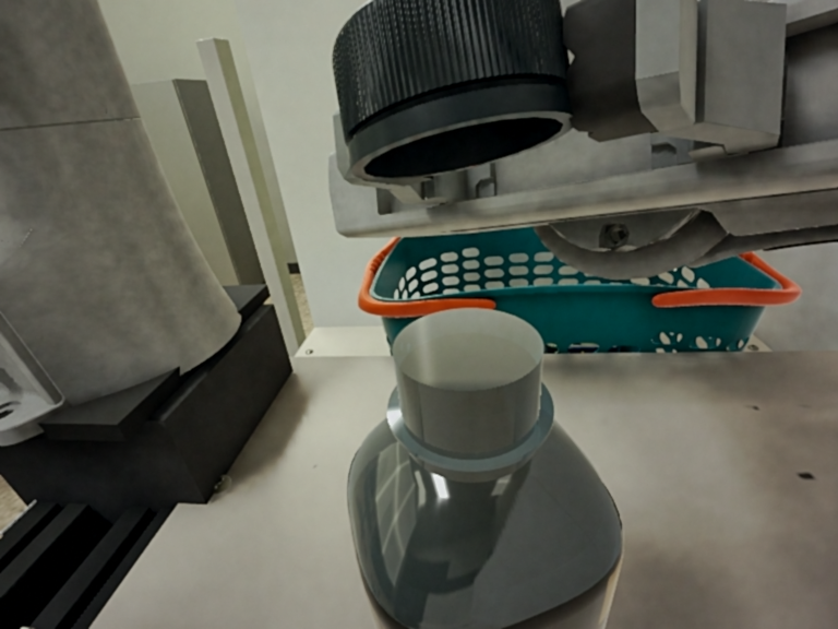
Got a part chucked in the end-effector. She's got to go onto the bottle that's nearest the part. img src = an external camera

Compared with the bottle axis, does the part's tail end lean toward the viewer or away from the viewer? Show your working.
If it were straight, the part would be seen about 83° from end-on
It's seen about 100° from end-on
Its tail end leans 100 - 83 = 17° away from the viewer, so its lower end points toward the viewer
Answer: away
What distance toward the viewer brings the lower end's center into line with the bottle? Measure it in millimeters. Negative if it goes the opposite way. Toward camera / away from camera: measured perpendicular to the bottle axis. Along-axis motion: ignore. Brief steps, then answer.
Lower end at (460,153), bottle at (466,342)
Gap along the axis ≈ 38.6 mm
Pushed straight on, it lands at (467,338)
Its miss has a component of 4.3 px away from the viewer
Scale that way ≈ 2.42 px/mm
Offset = 4.3 / 2.42 = 1.8 mm
Answer: 1.8
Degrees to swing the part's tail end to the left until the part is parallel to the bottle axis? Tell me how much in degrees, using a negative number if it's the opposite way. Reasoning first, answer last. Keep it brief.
Lower end at (460,153)
10 mm back along its center line: (450,94)
If it were straight, that would be at (457,89)
The difference has a component of 7.6 px to the left
At about 5.93 px/mm, that's 7.6 / 5.93 = 1.3 mm
Its tail end leans asin(1.3 / 10) = 7° that way, so its lower end points to the right
Answer: -7
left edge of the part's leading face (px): (355,177)
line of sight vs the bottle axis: 57°
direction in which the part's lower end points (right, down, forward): [0.19, 0.97, 0.17]
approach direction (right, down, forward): [0.09, 0.88, 0.47]
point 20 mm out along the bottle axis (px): (462,256)
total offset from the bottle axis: 1.8 mm
